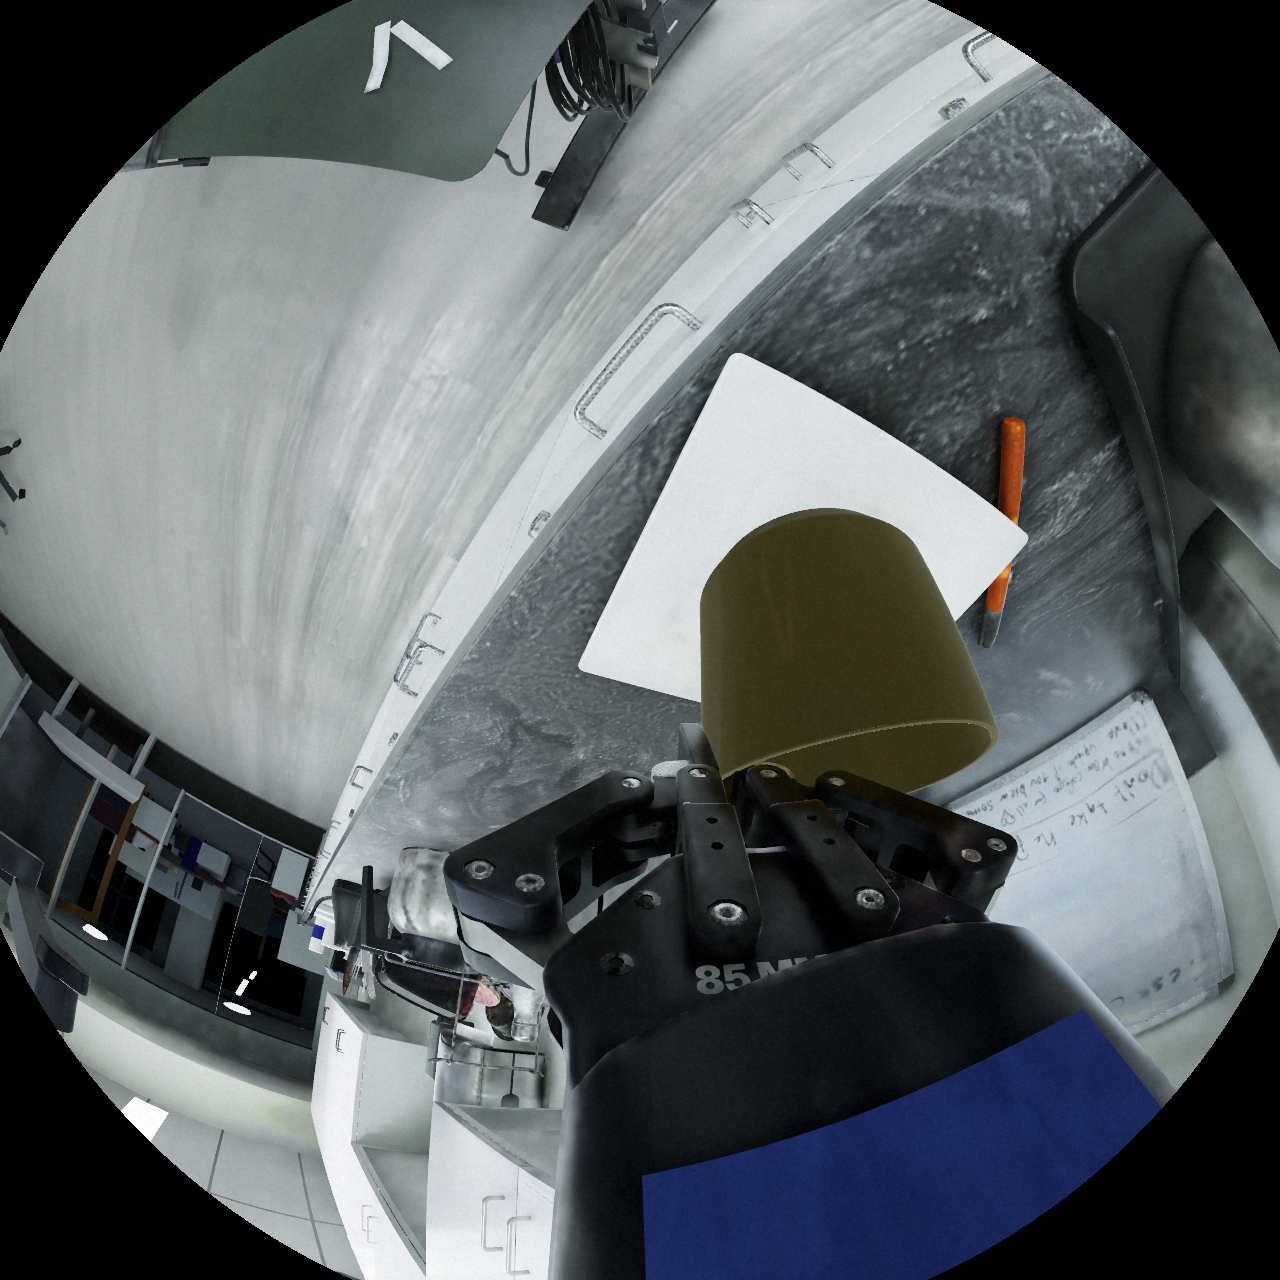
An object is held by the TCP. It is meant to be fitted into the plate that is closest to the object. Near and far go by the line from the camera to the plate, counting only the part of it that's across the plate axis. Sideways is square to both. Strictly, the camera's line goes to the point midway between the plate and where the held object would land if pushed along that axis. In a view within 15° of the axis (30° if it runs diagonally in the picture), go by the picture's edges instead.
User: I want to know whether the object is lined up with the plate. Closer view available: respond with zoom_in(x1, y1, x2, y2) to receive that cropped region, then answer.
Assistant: zoom_in(440, 190, 1220, 970)
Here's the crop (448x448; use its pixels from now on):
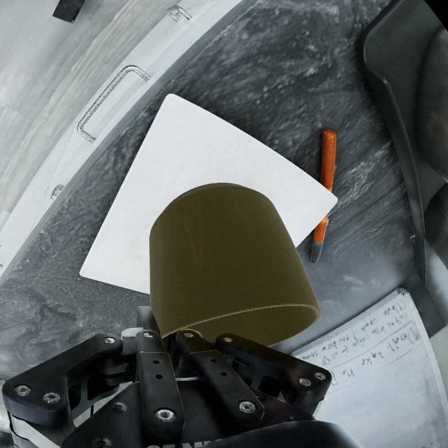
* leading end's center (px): (211, 220)
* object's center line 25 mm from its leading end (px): (218, 247)
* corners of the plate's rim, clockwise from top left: (179, 97), (334, 202), (226, 308), (87, 269)
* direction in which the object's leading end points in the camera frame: [-0.01, -0.84, 0.53]
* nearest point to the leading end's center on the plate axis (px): (217, 243)
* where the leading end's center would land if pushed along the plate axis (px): (208, 211)

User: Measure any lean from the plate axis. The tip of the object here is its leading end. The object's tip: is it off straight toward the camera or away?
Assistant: Toward, by 11°.

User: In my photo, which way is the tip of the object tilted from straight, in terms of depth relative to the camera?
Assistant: Toward the camera

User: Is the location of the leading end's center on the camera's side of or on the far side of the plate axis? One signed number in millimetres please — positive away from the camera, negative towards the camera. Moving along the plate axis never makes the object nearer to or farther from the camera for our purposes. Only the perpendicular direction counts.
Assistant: -26.8

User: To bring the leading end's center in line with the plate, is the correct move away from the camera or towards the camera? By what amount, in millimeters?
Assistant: 26.8 mm away

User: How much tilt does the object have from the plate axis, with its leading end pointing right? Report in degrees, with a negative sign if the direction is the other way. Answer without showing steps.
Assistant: 4
